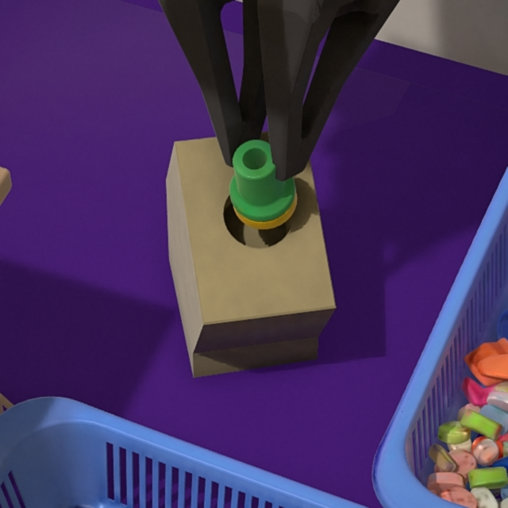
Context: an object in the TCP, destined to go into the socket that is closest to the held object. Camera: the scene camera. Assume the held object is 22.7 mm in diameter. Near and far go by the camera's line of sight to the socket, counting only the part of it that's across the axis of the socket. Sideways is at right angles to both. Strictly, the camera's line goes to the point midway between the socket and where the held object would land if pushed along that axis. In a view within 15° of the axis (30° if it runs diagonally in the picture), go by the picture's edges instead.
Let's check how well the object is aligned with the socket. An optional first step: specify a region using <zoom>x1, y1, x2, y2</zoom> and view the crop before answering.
<zoom>190, 110, 350, 270</zoom>
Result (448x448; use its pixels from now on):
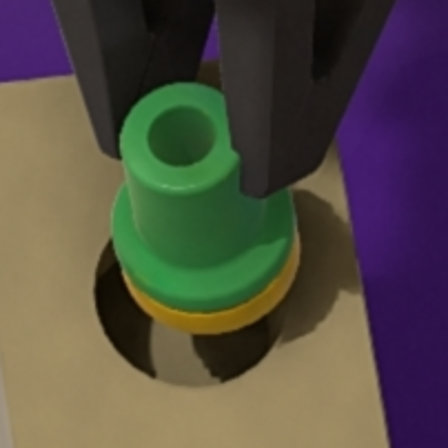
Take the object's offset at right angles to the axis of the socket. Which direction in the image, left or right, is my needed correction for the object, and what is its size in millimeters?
Left, 0.6 mm
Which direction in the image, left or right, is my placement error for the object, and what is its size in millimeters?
Right, 0.6 mm
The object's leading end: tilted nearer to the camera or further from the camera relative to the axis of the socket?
Nearer
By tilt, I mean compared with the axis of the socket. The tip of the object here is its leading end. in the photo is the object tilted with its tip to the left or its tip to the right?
right
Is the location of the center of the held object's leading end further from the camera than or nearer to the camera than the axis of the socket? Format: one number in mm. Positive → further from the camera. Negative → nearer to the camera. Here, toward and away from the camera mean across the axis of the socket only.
4.0
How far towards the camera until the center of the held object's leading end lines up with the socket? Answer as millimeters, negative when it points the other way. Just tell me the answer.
4.0
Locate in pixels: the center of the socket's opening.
(191, 292)
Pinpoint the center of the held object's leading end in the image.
(211, 255)
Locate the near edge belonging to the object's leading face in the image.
(179, 332)
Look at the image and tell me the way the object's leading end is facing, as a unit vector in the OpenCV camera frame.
[0.12, 0.43, 0.89]
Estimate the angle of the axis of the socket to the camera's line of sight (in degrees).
19°
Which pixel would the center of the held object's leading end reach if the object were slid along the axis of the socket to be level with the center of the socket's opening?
(206, 266)
